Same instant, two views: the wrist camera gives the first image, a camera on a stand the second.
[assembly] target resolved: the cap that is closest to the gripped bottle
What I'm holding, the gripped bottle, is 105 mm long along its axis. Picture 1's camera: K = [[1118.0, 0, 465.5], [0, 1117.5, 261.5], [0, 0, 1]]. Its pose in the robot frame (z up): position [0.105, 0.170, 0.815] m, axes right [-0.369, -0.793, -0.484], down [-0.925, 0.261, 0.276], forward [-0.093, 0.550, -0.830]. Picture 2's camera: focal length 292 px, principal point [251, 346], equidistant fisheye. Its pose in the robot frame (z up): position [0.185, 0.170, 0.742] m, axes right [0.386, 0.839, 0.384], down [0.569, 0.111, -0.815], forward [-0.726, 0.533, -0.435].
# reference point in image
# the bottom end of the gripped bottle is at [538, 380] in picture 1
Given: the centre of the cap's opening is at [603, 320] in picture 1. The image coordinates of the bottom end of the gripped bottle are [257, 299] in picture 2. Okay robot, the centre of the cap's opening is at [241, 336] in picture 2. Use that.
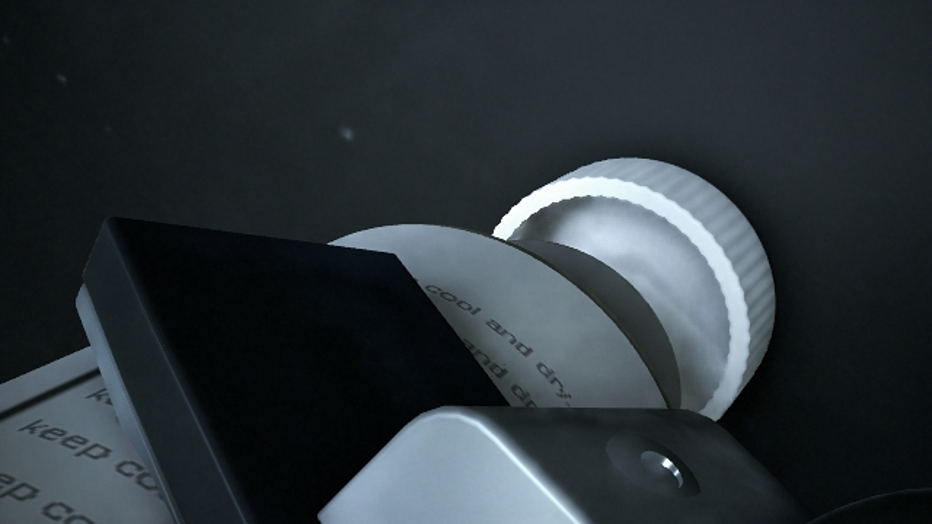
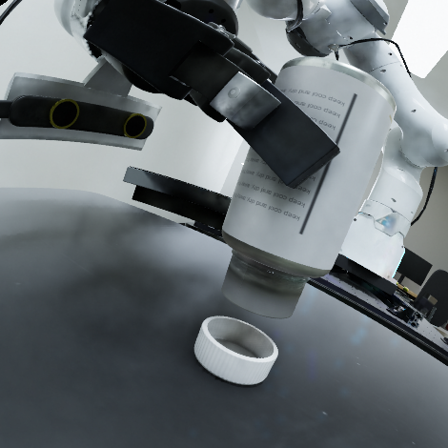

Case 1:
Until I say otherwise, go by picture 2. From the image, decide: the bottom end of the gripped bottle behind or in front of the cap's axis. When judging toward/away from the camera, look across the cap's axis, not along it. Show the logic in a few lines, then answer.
Picture 2: leading end at [257, 299], cap at [241, 336]
Picture 1: leading end at [538, 380], cap at [603, 320]
Let g be the gap along the axis, d the offset away from picture 2's camera, and s the offset to the right in picture 2
s ≈ -0.1 mm
In picture 2 it looks 18.8 mm out along the axis: 0.91 g + 0.42 d = 18.8
In picture 1 it looks 0.5 mm across the axis (down is positive): 0.57 d - 0.82 s = 0.5
Solving: g = 20.3 mm, d = 0.7 mm
Final answer: behind
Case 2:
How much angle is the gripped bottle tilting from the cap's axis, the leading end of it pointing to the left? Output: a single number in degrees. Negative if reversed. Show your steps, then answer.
Leading end at [257, 299]
50 mm back along its center line: [297, 195]
If it were straight, that would be at [303, 199]
The difference has a component of 7.2 px to the left
At about 2.39 px/mm, that's 7.2 / 2.39 = 3.0 mm
Its tail end leans asin(3.0 / 50) = 3° that way, so its leading end points to the right
Final answer: -3
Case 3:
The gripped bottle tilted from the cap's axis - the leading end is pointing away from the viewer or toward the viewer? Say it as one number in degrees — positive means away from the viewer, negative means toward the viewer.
3
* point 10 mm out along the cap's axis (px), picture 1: [573, 345]
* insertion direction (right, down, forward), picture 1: [0.48, -0.28, 0.83]
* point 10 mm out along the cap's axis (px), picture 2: [249, 319]
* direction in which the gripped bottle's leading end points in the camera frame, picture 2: [-0.32, 0.81, 0.48]
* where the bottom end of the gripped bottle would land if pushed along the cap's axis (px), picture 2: [241, 336]
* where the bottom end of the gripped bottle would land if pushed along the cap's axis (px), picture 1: [603, 325]
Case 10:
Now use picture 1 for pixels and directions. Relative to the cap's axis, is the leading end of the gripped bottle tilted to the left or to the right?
left
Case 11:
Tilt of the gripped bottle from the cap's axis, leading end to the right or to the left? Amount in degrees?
left, 4°
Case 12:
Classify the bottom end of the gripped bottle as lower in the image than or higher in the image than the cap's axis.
lower
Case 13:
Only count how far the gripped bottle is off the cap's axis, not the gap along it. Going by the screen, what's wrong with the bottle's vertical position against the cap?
It's low
